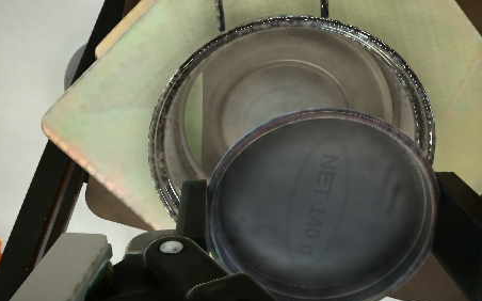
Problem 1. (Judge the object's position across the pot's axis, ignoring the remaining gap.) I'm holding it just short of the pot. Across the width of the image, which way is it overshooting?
To the right.
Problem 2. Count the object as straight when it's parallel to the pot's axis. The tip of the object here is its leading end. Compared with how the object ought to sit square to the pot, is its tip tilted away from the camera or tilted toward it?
Away from the camera
